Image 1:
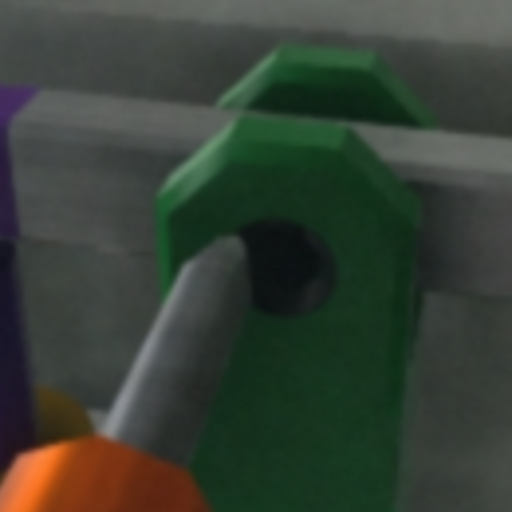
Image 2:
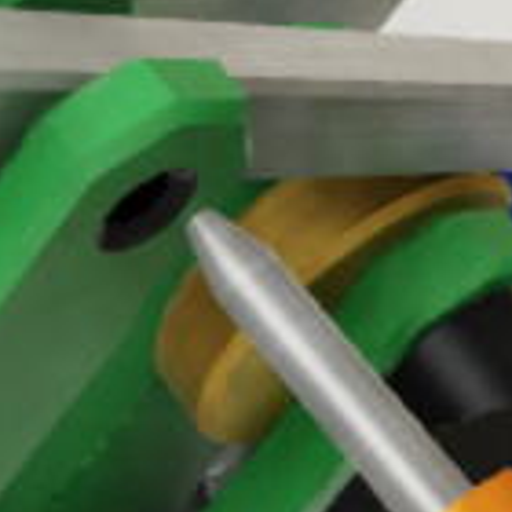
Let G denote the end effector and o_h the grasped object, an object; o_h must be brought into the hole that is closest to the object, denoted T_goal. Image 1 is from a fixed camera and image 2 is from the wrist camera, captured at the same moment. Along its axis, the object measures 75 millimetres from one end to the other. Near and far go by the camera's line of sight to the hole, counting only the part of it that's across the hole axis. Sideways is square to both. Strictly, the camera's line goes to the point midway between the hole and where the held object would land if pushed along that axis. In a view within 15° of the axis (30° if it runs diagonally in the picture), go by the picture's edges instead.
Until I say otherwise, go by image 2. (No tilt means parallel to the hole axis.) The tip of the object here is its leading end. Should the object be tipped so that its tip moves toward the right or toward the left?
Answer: Its tip should move toward the right.

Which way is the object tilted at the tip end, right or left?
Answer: Left

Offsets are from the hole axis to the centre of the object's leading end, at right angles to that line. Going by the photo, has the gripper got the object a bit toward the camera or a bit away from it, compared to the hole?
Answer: A bit toward the camera, 5.2 mm.

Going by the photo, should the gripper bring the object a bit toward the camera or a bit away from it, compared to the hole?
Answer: A bit away from the camera, 5.2 mm.

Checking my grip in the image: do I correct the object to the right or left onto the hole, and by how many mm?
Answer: Left, 3.0 mm
